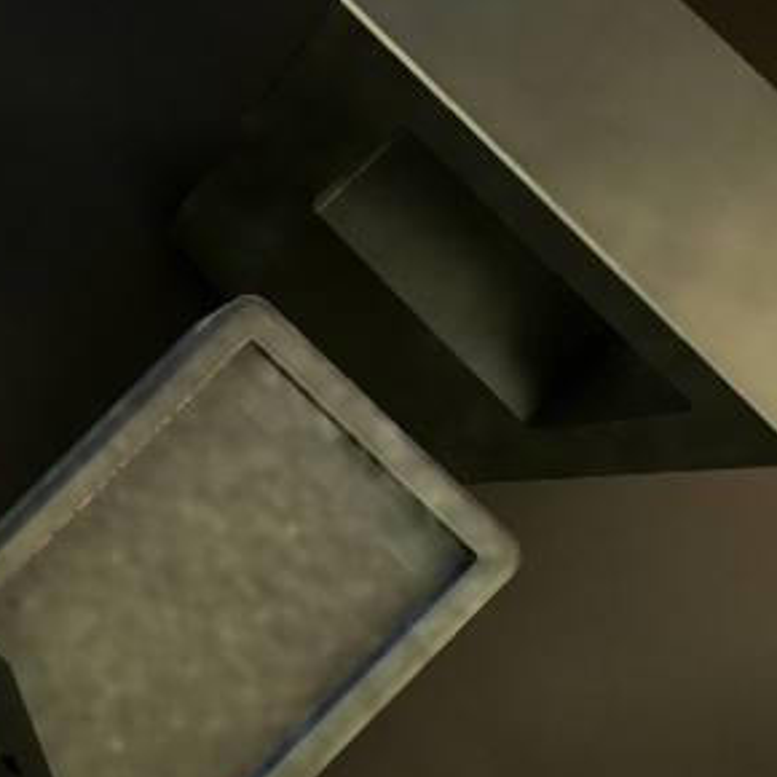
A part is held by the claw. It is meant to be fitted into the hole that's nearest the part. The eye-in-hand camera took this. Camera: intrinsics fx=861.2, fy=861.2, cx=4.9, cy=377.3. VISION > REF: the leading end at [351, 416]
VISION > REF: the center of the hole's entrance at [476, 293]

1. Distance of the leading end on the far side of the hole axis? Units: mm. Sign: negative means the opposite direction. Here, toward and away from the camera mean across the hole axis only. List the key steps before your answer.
Leading end at [351, 416], hole at [476, 293]
Gap along the axis ≈ 26.0 mm
Pushed straight in, it lands at [467, 300]
Its miss has a component of 11.4 px farther from the camera
Scale that way ≈ 3.95 px/mm
Offset = 11.4 / 3.95 = 2.9 mm
So: 2.9
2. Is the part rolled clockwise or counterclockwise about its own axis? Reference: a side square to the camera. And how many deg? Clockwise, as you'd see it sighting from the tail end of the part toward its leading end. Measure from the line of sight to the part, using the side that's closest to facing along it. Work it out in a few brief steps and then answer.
Across its leading end, its midline runs from [230, 299] to [476, 536]
Square to the camera, that would run from [225, 308] to [493, 538]
So it's rolled about 13° clockwise
So: clockwise, 13 degrees
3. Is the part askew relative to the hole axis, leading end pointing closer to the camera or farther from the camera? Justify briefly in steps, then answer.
If it were straight, the part would be seen about 67° from end-on
It's seen about 75° from end-on
Its tail end leans 75 - 67 = 8° farther from the camera, so its leading end points closer to the camera
So: closer
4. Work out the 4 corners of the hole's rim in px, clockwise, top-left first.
[308, 204], [405, 120], [696, 410], [533, 433]
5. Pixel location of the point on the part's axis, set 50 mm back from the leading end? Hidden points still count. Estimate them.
[108, 661]
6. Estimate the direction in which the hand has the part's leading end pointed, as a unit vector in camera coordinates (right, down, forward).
[0.71, -0.71, 0.02]
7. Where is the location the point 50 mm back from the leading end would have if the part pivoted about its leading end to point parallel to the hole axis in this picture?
[105, 662]
